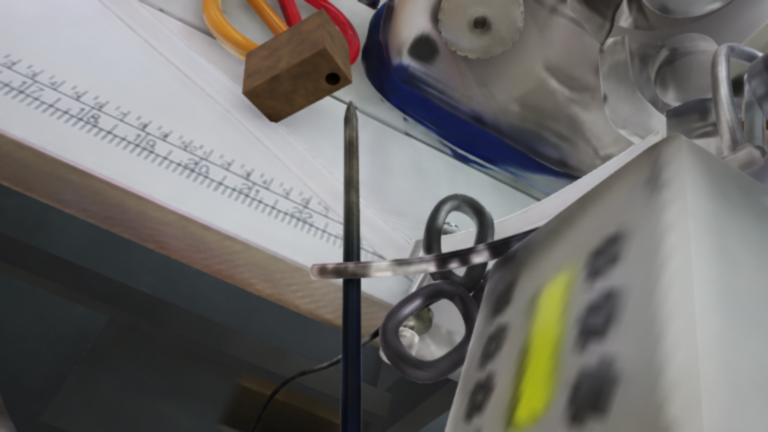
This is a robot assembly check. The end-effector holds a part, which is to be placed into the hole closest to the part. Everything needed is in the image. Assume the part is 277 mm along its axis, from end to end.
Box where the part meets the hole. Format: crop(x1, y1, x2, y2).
crop(310, 50, 420, 160)
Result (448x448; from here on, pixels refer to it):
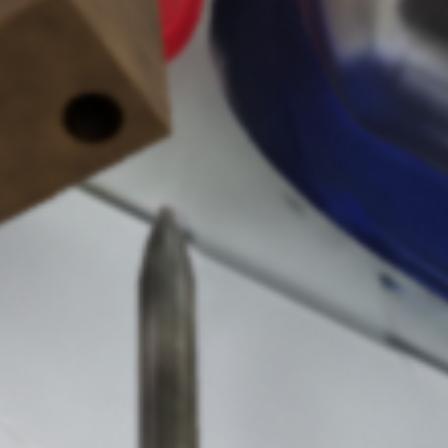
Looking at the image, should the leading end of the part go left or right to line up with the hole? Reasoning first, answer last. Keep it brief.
Leading end at (166, 209), hole at (92, 118)
Gap along the axis ≈ 21.3 mm
Pushed straight in, it lands at (154, 94)
Its miss has a component of 63.5 px right
Scale that way ≈ 8.38 px/mm
Offset = 63.5 / 8.38 = 7.6 mm
Answer: Left
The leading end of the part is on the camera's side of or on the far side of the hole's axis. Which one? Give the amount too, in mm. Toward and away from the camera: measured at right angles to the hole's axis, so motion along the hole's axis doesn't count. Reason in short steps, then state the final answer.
Leading end at (166, 209), hole at (92, 118)
Gap along the axis ≈ 21.3 mm
Pushed straight in, it lands at (154, 94)
Its miss has a component of 19.1 px towards the camera
Scale that way ≈ 6.99 px/mm
Offset = 19.1 / 6.99 = 2.7 mm
Answer: Camera's side, 2.7 mm
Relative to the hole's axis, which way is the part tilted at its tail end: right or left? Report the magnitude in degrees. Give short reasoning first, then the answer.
Leading end at (166, 209)
30 mm back along its center line: (163, 404)
If it were straight, that would be at (185, 395)
The difference has a component of 22.1 px left
At about 9.6 px/mm, that's 22.1 / 9.6 = 2.3 mm
Its tail end leans asin(2.3 / 30) = 4° that way, so its leading end points right
Answer: Left, 4 degrees
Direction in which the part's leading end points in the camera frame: [-0.03, -0.81, 0.59]
